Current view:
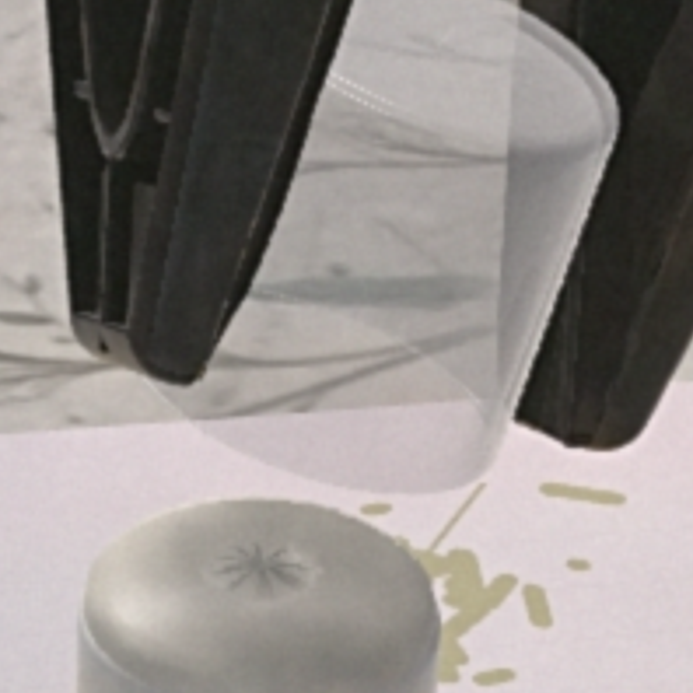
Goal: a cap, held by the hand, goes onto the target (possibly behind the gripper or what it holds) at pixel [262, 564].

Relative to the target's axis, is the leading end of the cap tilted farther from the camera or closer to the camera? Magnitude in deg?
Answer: closer, 6°
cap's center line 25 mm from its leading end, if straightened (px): [324, 47]
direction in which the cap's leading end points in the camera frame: [-0.35, 0.82, 0.46]
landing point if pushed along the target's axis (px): [302, 489]
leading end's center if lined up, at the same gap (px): [267, 460]
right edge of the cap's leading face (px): [498, 447]

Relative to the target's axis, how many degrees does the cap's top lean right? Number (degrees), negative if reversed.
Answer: 16

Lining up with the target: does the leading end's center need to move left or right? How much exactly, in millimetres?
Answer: left, 2.4 mm

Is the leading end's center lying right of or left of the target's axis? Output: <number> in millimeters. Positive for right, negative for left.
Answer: 2.4
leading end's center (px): [307, 387]
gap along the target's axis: 7.9 mm

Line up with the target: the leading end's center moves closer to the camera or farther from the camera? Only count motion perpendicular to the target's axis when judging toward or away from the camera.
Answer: closer

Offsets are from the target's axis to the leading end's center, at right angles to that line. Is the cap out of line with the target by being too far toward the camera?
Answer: No
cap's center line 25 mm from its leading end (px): [434, 50]
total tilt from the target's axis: 17°
